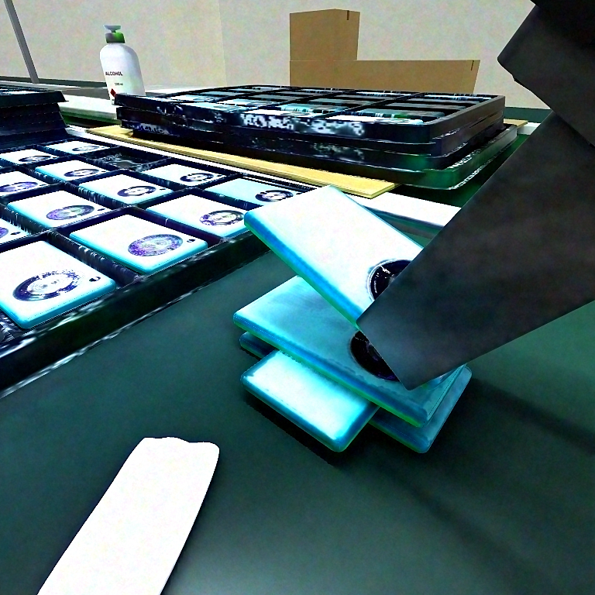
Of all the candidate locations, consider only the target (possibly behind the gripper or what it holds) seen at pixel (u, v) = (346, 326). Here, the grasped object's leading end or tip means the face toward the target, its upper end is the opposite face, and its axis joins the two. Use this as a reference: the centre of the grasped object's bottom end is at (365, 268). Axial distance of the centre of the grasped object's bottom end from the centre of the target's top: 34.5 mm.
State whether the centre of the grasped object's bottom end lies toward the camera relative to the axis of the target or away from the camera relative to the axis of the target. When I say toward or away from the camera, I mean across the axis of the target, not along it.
toward
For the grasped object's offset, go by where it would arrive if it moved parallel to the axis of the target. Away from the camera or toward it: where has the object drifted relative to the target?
Toward it
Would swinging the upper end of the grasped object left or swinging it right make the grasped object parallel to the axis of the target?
left
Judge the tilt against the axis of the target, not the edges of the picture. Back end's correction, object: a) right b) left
b
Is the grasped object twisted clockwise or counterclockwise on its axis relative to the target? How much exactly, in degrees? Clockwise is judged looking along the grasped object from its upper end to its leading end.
clockwise, 10°
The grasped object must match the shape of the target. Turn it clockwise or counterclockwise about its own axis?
counterclockwise
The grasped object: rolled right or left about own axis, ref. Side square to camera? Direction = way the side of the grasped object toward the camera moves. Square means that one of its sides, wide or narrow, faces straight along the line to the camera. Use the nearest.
left
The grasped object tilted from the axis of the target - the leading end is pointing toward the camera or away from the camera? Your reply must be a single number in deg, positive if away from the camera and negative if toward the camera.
11
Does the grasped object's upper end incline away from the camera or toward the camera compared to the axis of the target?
toward
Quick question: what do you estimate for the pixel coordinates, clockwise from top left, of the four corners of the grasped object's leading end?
(240, 223), (328, 193), (510, 321), (428, 395)
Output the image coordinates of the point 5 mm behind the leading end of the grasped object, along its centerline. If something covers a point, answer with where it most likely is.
(368, 259)
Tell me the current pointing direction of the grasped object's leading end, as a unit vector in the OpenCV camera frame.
[-0.13, 0.69, 0.71]
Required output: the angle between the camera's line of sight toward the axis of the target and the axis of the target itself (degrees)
53°
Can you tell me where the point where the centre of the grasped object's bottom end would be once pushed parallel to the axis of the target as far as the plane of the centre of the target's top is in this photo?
(359, 333)
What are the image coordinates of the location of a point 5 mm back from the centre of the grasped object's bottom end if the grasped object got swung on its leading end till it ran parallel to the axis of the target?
(366, 258)
